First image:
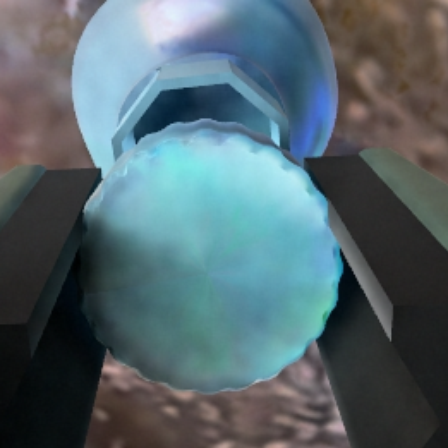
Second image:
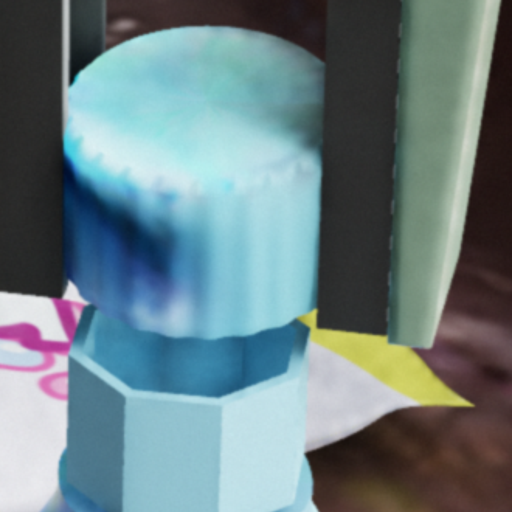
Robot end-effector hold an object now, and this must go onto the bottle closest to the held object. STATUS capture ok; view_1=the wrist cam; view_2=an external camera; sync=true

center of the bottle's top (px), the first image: (203, 166)
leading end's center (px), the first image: (206, 236)
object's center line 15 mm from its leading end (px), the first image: (208, 263)
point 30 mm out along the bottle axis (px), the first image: (203, 236)
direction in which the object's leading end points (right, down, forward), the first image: [-0.01, -0.31, 0.95]
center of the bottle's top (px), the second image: (189, 340)
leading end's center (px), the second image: (205, 251)
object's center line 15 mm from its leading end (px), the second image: (205, 137)
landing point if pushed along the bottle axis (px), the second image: (204, 302)
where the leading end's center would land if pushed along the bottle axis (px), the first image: (206, 222)
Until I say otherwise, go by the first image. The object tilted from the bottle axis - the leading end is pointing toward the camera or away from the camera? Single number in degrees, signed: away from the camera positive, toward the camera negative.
6.9
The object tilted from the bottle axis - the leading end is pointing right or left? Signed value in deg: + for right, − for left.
-0.5
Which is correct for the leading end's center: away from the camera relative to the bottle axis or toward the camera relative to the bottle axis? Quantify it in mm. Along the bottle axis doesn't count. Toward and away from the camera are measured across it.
away, 8 mm
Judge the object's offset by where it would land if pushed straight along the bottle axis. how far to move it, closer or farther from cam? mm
closer, 8 mm
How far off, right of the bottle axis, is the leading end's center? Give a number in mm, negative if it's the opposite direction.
0
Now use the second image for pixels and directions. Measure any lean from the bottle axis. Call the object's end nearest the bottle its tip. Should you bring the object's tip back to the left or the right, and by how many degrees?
The left, 2.0°
